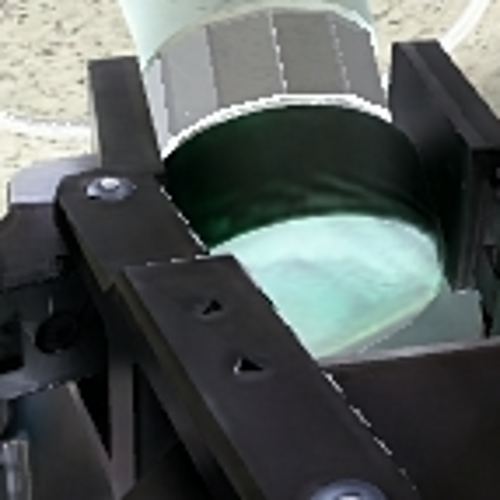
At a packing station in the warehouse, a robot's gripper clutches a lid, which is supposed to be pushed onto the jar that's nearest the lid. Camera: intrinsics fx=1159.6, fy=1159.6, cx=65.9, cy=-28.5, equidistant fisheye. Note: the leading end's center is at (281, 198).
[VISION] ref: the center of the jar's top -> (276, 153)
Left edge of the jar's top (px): (157, 176)
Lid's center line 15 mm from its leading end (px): (298, 286)
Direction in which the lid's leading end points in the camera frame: [-0.04, -0.67, 0.74]
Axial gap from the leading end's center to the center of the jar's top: 8.5 mm
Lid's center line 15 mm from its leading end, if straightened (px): (298, 296)
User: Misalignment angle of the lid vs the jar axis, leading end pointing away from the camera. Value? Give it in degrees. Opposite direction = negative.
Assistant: 12
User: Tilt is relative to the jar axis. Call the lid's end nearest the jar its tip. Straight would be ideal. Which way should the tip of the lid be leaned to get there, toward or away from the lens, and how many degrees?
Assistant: Toward the lens, 12°
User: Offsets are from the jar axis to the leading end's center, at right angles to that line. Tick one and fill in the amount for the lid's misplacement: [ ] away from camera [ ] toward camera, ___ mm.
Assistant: Toward camera, 3.0 mm
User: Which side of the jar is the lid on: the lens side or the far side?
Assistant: the lens side
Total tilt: 12°
